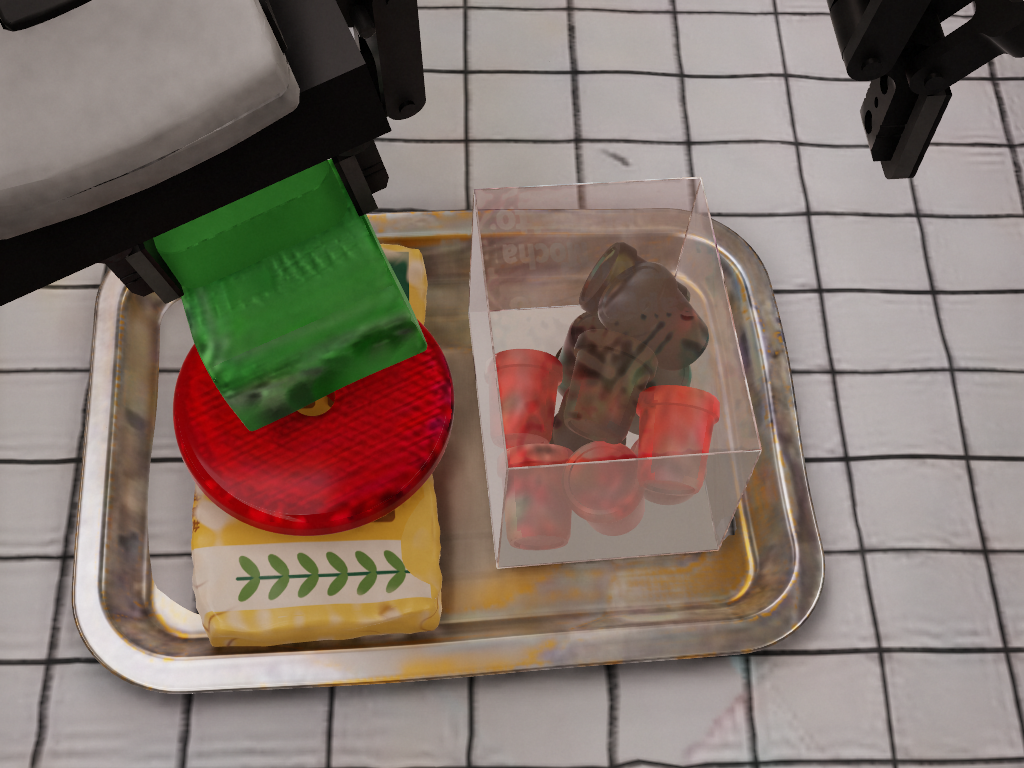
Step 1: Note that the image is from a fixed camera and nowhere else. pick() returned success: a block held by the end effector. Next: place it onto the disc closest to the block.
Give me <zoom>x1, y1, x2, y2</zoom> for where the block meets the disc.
<zoom>0, 150, 550, 700</zoom>
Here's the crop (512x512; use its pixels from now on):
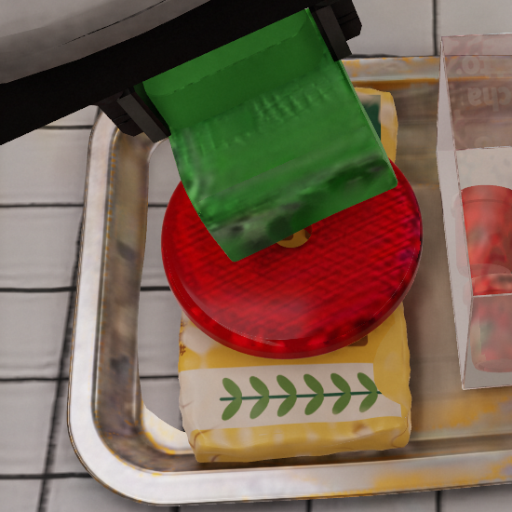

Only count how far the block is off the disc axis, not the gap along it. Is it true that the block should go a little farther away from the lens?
No

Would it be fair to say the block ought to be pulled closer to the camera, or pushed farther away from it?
pulled

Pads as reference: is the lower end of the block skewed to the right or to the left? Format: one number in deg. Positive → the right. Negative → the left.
0

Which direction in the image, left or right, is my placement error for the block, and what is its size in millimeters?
Right, 3.7 mm

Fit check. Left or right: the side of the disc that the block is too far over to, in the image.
Right

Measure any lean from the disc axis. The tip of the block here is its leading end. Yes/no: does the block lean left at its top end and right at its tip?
yes

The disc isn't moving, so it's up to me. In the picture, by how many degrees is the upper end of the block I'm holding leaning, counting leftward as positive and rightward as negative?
14°

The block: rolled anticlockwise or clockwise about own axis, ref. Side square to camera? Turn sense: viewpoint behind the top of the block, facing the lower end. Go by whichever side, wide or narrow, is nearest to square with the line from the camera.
Clockwise

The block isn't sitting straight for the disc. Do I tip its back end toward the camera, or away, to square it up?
Toward

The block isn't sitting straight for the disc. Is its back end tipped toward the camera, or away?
Away
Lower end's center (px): [290, 160]
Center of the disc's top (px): [290, 229]
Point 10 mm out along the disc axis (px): [288, 216]
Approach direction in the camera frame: [-0.05, 0.50, 0.86]
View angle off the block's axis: 40°
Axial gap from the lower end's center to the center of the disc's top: 27.6 mm
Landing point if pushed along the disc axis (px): [296, 199]
